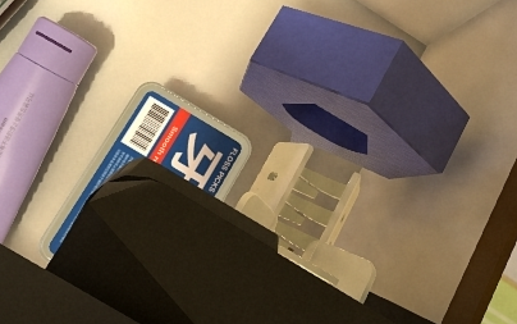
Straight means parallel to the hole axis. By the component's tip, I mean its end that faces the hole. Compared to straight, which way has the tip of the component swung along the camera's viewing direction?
Away from the camera
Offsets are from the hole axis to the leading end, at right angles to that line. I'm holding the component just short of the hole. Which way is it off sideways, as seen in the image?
Right.
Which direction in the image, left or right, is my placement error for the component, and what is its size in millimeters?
Right, 4.4 mm
